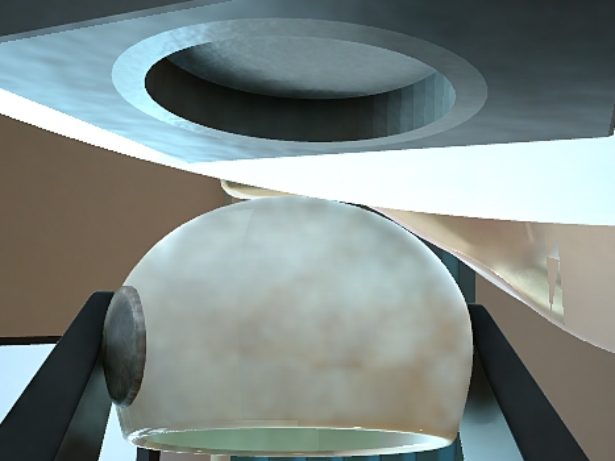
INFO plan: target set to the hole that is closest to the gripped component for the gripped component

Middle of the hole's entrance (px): (300, 102)
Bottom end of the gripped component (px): (292, 237)
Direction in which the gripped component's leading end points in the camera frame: [0.00, -0.92, 0.40]
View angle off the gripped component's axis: 66.3°
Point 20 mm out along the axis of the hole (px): (295, 196)
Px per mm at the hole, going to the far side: 1.6
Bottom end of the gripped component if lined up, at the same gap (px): (293, 237)
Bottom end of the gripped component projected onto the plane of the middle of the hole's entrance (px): (298, 101)
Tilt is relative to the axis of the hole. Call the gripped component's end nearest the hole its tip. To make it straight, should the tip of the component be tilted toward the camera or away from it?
The tip should be tilted 17.5° toward the camera.
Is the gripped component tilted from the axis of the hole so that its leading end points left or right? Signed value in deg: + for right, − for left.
-1.8
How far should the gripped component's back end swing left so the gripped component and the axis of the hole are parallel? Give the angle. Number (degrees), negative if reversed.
1.8
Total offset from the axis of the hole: 0 mm
